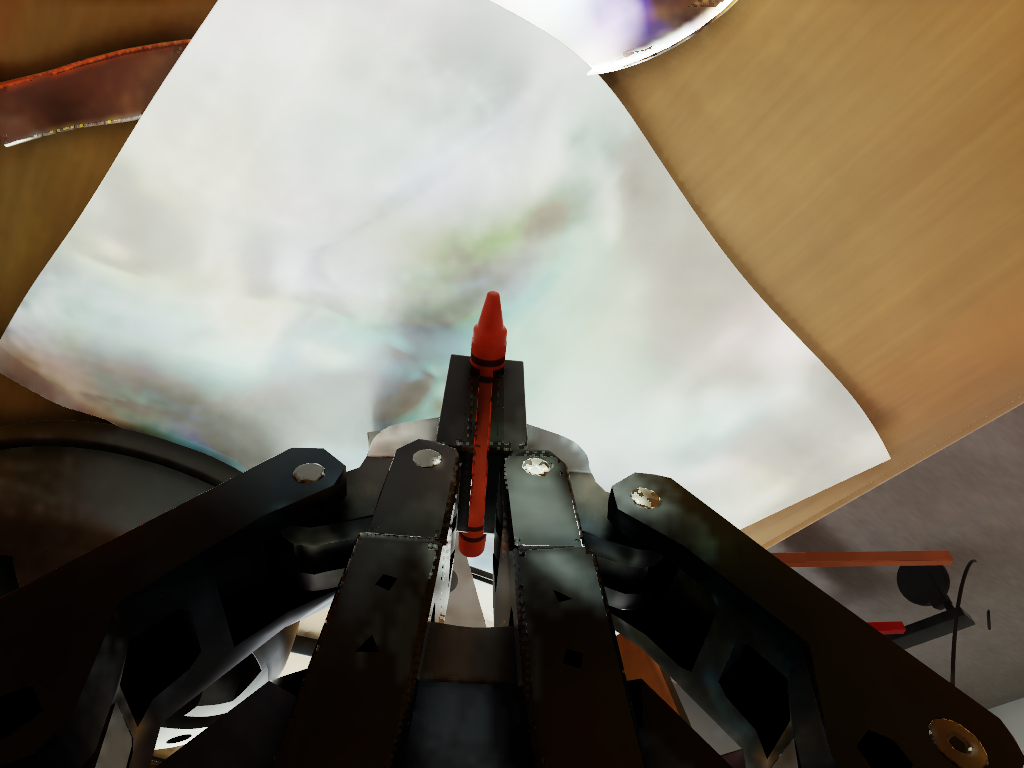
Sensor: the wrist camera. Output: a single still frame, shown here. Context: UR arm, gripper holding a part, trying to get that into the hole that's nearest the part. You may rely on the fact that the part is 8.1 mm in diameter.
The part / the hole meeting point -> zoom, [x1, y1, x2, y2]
[410, 460, 590, 640]
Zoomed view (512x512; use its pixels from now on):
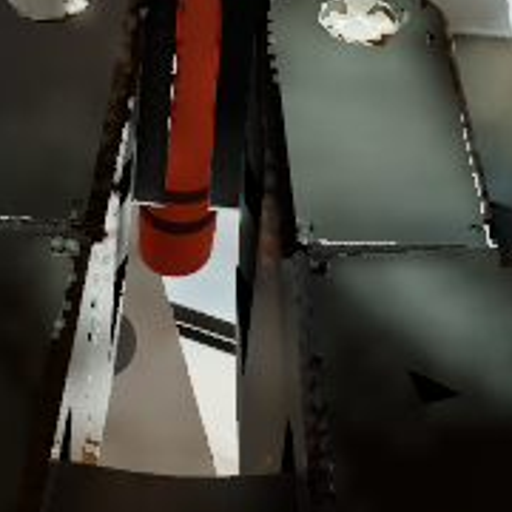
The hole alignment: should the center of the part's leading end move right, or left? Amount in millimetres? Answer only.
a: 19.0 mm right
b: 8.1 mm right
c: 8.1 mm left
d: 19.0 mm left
c
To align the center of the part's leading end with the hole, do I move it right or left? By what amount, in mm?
8.1 mm left
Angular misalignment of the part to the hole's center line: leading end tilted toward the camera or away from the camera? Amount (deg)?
6° toward
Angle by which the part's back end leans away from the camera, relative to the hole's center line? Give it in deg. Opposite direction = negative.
6
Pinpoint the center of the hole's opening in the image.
[93, 342]
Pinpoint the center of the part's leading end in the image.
[174, 249]
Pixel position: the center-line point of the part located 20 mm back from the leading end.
[186, 110]
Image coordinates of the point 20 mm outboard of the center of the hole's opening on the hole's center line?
[97, 233]
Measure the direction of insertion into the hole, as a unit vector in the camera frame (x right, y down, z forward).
[-0.10, 0.77, 0.63]
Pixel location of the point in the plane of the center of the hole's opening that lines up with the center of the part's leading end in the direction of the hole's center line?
[166, 346]
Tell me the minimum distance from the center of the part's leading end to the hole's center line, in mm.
8.1
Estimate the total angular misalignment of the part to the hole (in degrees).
6
